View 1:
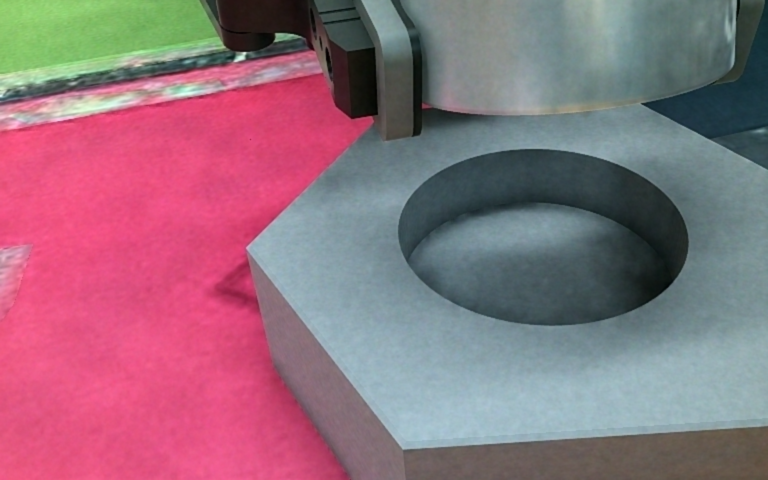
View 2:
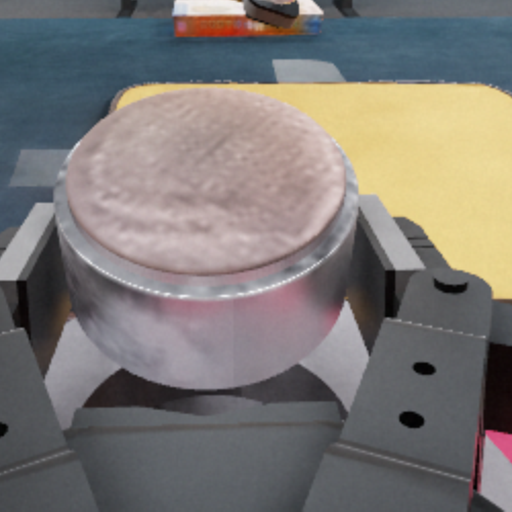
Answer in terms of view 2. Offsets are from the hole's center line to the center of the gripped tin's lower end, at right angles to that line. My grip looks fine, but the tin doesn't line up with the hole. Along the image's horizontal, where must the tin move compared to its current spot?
To the right of it.

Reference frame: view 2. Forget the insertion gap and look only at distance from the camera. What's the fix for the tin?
Move it toward the camera.

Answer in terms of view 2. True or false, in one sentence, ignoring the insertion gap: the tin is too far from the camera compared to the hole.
True, it is too far from the camera.

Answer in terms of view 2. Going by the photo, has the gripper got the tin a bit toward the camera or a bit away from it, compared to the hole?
A bit away from the camera, 5.0 mm.

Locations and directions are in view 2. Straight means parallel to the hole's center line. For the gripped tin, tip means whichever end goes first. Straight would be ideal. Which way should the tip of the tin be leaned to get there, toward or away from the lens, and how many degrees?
Toward the lens, 17°
